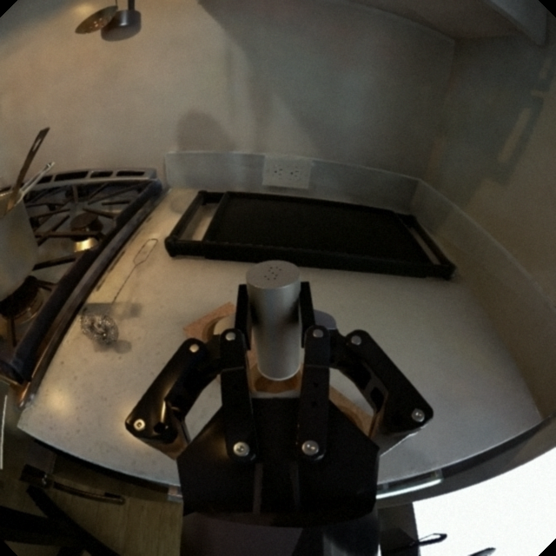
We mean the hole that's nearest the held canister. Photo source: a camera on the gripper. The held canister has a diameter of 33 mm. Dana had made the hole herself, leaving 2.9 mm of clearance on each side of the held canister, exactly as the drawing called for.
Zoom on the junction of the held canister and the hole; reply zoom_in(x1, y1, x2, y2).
zoom_in(130, 220, 350, 440)
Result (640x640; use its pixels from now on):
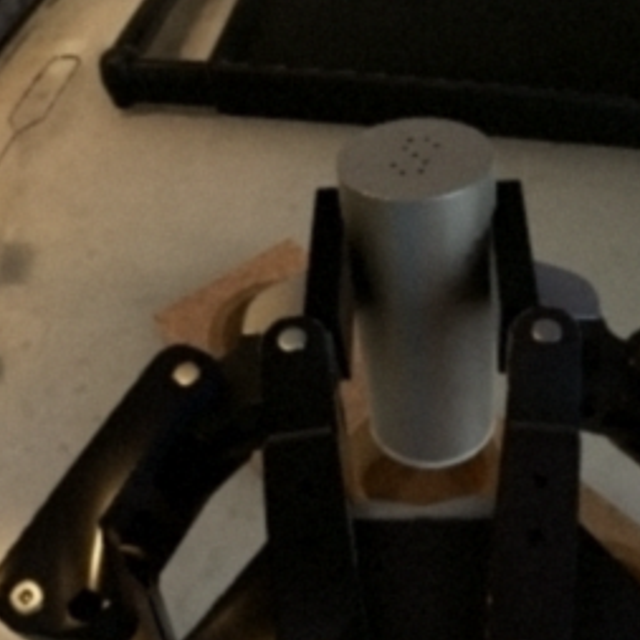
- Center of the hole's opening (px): (422, 467)
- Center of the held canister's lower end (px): (432, 418)
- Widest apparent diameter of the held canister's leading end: 125 px
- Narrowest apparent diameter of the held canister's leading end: 94 px
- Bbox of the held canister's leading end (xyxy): [370, 373, 495, 468]
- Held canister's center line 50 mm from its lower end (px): (422, 272)
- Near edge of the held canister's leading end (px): (421, 468)
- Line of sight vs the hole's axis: 29°
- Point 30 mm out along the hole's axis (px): (432, 415)
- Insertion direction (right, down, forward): [-0.10, 0.77, 0.63]
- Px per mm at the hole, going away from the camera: 2.9
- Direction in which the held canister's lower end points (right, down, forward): [0.05, 0.85, 0.52]
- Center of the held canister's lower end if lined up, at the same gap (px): (433, 411)
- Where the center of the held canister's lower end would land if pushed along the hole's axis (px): (421, 474)

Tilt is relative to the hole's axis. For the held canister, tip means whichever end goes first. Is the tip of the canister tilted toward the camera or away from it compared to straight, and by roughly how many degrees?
Toward the camera, 7°

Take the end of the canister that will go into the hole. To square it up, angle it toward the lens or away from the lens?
Away from the lens

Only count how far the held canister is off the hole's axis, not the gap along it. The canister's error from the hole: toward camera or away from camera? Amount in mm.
Toward camera, 2 mm.

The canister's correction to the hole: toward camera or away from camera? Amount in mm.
Away from camera, 2 mm.
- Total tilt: 11°
